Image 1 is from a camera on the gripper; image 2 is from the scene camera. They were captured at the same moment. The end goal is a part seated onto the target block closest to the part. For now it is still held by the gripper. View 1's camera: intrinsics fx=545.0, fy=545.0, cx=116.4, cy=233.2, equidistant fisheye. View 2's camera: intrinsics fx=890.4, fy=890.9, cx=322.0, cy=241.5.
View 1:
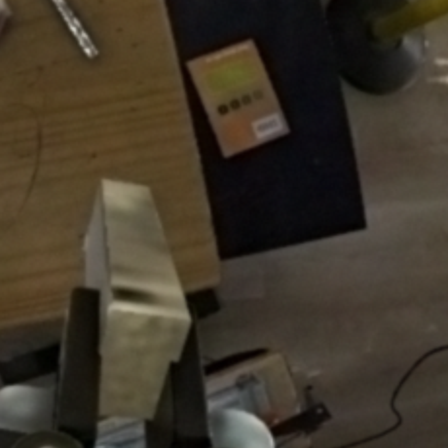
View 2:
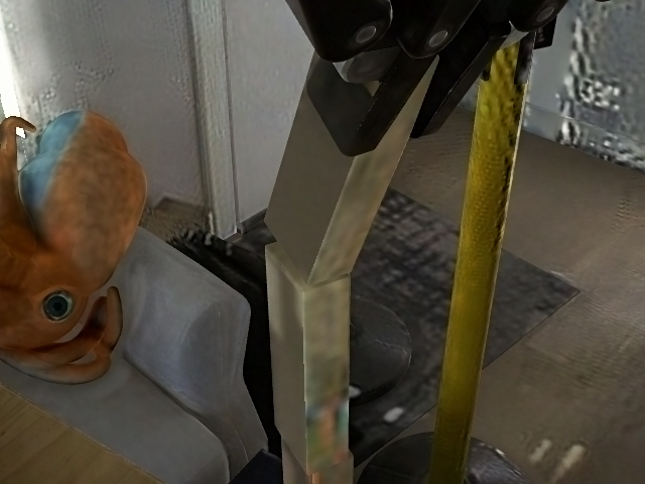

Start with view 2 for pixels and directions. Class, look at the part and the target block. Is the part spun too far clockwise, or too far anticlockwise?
anticlockwise
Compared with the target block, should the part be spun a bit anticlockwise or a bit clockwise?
clockwise
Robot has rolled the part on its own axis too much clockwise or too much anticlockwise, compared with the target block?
anticlockwise
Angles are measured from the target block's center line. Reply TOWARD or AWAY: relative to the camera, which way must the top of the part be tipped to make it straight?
AWAY
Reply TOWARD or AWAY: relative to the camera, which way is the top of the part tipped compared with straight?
TOWARD
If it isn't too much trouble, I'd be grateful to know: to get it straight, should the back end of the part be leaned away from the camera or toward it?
Away
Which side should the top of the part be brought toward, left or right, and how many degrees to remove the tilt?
Left, 15°
